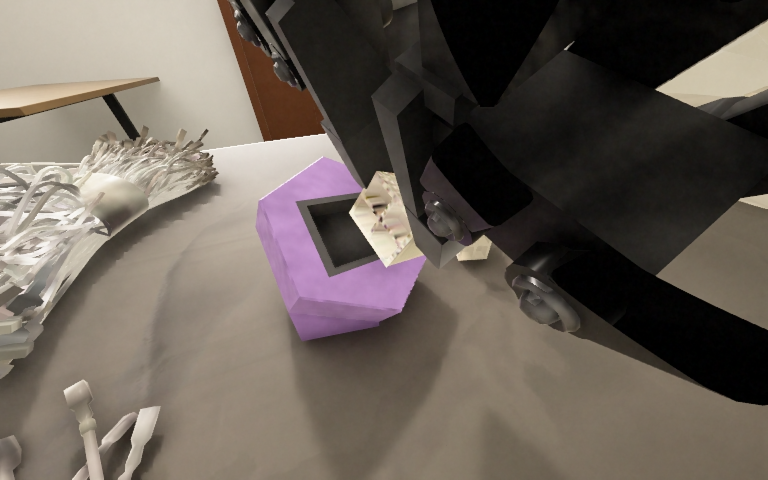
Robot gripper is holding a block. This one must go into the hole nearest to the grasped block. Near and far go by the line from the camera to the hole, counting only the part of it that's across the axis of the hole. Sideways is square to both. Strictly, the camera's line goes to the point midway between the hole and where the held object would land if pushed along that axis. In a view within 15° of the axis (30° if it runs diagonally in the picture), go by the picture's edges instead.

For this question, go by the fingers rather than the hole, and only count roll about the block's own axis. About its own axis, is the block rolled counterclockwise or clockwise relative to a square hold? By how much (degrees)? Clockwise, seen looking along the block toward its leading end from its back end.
1° clockwise
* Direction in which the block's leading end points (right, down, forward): [-0.50, 0.64, 0.58]
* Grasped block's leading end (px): [398, 233]
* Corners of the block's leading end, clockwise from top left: [348, 212], [406, 209], [439, 251], [386, 267]
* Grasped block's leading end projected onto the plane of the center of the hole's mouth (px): [372, 257]
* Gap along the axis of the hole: 17 mm
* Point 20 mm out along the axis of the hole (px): [386, 190]
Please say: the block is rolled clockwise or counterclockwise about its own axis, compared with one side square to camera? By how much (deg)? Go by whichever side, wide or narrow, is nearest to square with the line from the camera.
25° clockwise
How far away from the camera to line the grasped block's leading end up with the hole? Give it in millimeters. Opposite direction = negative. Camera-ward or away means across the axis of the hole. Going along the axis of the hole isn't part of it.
6
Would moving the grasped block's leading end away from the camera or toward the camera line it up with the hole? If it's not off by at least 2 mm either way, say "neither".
Away
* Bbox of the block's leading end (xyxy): [348, 209, 439, 267]
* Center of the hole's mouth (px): [358, 226]
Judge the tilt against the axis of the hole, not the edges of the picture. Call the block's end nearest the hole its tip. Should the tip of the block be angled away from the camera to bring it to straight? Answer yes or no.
yes
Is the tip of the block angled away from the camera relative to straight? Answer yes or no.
no
